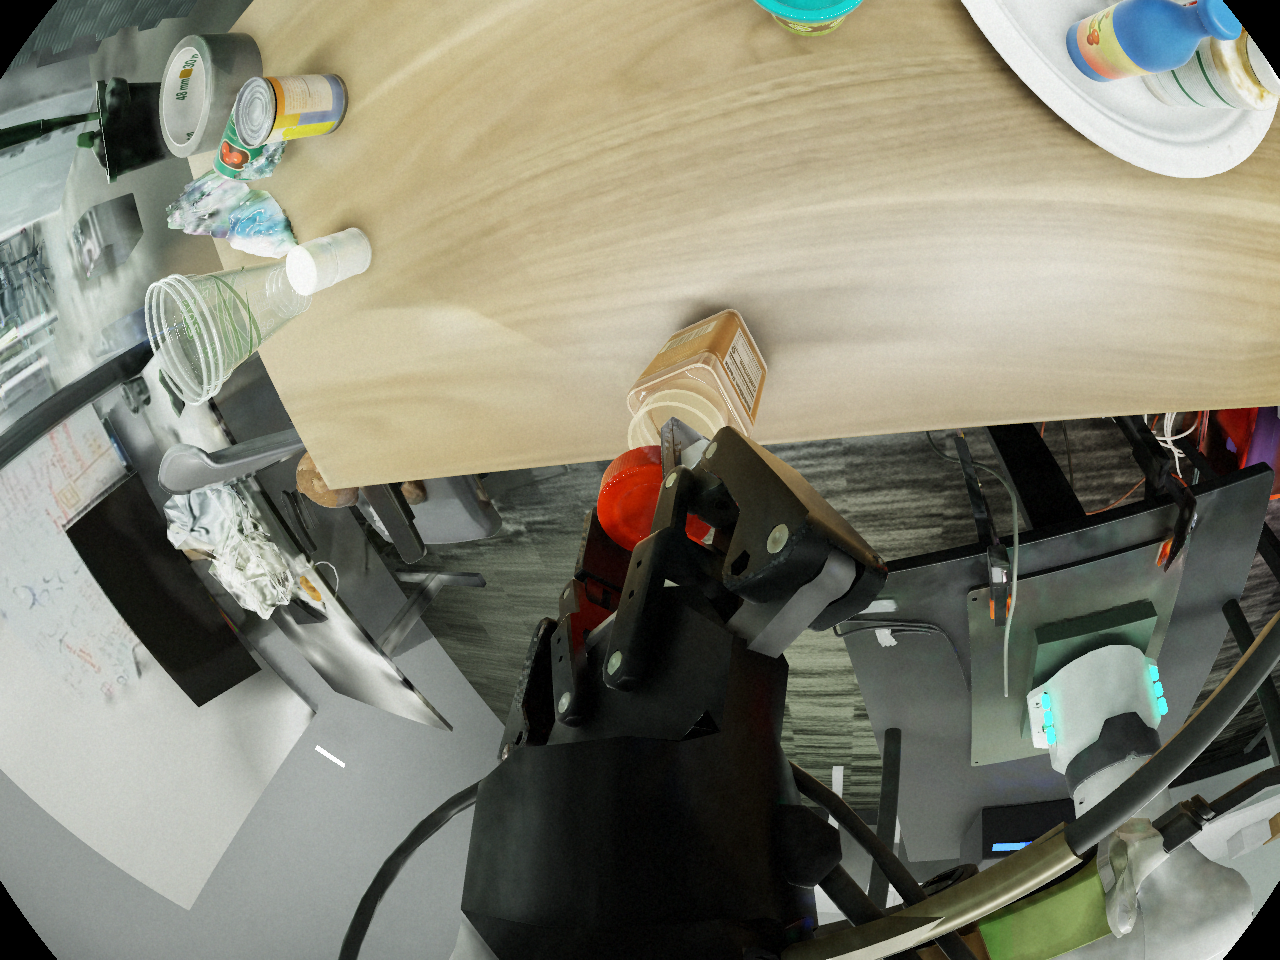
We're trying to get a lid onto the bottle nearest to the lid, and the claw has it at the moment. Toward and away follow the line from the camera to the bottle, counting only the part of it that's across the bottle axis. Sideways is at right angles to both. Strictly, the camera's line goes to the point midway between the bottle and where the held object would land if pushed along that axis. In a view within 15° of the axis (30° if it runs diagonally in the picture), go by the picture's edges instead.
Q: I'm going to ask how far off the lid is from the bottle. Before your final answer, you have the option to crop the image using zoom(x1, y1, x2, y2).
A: zoom(540, 290, 810, 560)
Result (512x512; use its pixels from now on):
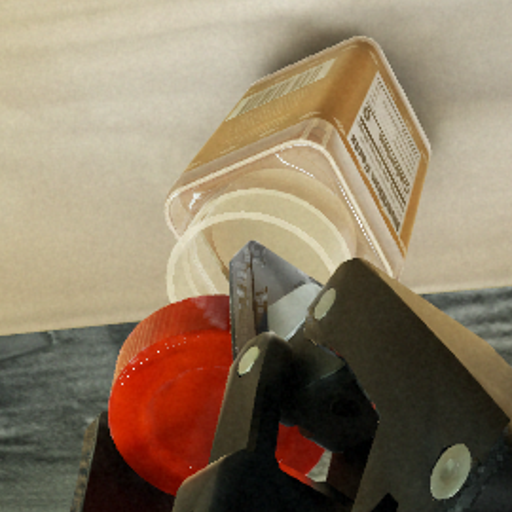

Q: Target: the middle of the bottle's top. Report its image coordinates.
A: [253, 294]

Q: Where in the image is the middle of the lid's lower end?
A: [222, 383]

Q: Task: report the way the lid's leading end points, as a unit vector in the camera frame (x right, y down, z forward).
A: [0.06, -0.57, 0.82]

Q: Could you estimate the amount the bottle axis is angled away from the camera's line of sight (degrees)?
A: 34°

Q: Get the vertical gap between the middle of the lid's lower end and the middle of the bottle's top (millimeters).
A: 8 mm

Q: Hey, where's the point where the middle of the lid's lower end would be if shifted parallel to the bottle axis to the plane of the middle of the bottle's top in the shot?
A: [232, 362]

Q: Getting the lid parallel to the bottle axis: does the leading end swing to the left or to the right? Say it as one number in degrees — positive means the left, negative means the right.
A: -13

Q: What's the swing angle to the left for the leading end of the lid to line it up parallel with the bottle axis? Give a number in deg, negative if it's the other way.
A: -13

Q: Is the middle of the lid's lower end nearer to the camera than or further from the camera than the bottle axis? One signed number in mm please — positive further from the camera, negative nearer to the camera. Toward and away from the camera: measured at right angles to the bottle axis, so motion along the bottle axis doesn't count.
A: 18

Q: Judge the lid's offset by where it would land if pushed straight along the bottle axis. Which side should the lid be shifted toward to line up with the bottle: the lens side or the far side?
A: the lens side

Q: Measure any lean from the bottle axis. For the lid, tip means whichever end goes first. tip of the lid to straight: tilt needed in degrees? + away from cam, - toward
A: -6°

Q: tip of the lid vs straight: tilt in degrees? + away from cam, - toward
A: +6°
